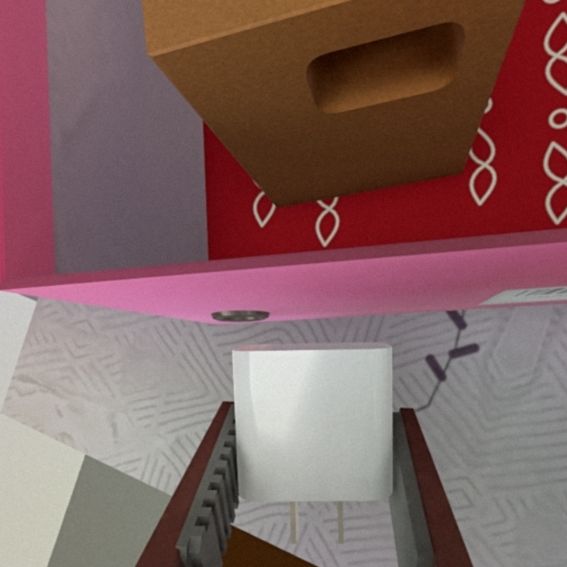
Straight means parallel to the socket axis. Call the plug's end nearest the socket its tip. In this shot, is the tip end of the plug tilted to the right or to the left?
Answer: It's tilted to the right.

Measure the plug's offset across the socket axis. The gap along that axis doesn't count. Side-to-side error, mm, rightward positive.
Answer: -26 mm

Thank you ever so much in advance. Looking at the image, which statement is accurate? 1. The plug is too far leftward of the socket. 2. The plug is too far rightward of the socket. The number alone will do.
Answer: 1

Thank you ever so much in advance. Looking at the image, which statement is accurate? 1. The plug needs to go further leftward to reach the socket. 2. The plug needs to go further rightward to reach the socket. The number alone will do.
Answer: 2

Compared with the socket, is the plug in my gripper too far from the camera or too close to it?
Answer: It's too close to the camera.

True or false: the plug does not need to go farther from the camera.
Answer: False

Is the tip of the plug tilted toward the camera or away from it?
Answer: toward

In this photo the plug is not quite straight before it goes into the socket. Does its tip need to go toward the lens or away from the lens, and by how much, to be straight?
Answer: Away from the lens, 6°

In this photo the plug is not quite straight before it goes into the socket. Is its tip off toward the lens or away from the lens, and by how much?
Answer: Toward the lens, 6°
